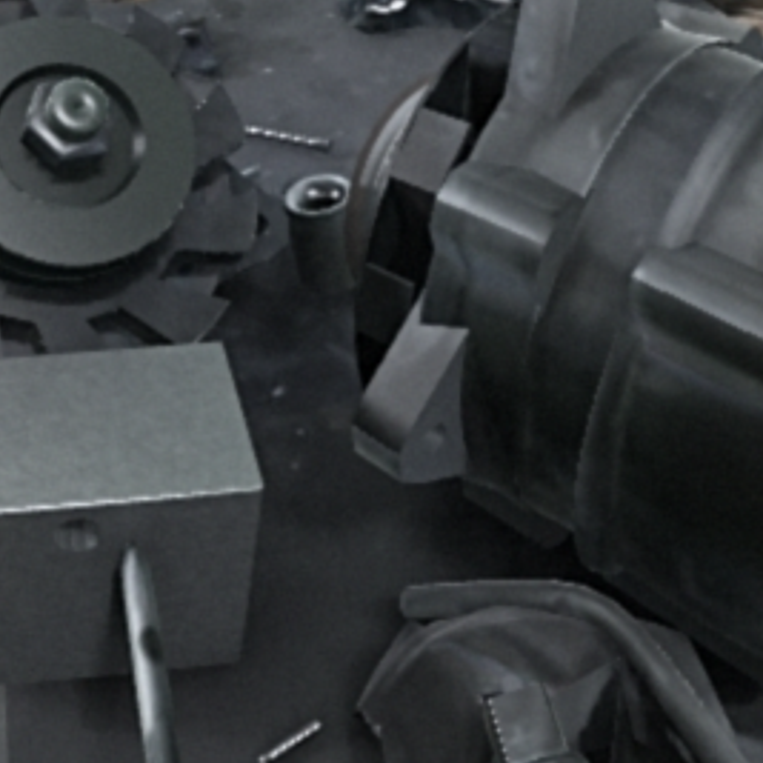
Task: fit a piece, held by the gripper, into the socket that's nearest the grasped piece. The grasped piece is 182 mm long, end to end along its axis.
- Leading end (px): (131, 542)
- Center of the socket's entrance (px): (78, 535)
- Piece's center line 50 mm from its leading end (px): (158, 726)
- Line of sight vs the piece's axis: 45°
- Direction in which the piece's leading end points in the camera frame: [-0.09, -0.60, 0.79]
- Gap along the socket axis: 2 mm
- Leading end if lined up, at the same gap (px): (79, 542)
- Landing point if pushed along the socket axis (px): (130, 535)
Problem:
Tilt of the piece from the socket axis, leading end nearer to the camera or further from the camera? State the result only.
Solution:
Further
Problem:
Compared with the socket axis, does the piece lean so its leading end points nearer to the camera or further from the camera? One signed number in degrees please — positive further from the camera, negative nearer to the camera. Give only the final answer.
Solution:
+5
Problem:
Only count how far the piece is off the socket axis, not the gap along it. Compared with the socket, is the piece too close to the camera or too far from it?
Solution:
Too far
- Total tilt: 5°
